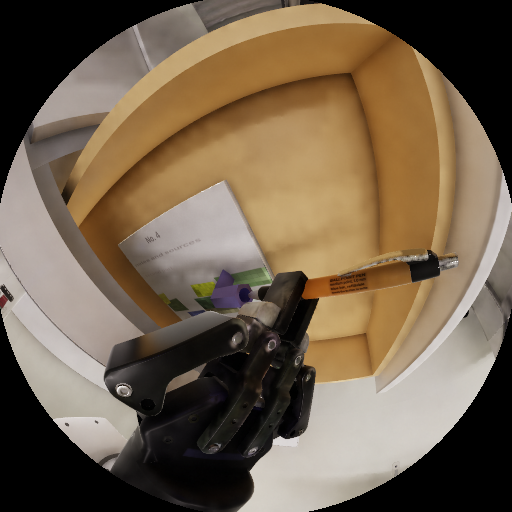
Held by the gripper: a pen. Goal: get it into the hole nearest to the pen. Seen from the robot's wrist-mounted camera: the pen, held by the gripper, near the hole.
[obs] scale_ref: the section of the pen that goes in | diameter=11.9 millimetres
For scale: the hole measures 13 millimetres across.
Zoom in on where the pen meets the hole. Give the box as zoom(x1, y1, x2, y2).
zoom(180, 240, 280, 340)
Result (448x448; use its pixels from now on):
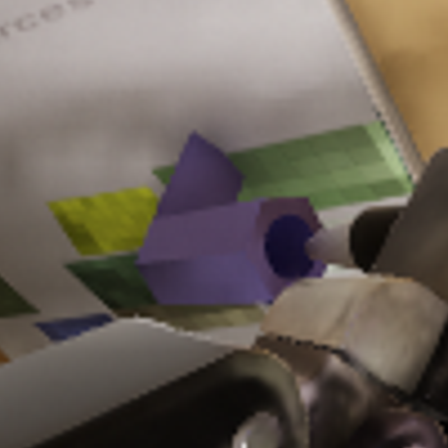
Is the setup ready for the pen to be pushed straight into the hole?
Not yet. Swing the pen's back end 4° away from the camera, pivoting on its leading end. Move the pen 2.8 mm away from the camera. Then slide it straight in.
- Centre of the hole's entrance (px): [291, 247]
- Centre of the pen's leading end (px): [312, 247]
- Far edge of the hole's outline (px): [316, 244]
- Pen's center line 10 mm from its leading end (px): [348, 244]
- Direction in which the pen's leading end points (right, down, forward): [-0.64, 0.22, 0.74]
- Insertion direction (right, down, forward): [-0.68, 0.24, 0.69]
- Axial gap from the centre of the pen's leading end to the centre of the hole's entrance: 9.1 mm
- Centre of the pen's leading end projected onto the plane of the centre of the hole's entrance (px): [280, 251]
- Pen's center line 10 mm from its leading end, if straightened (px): [350, 243]
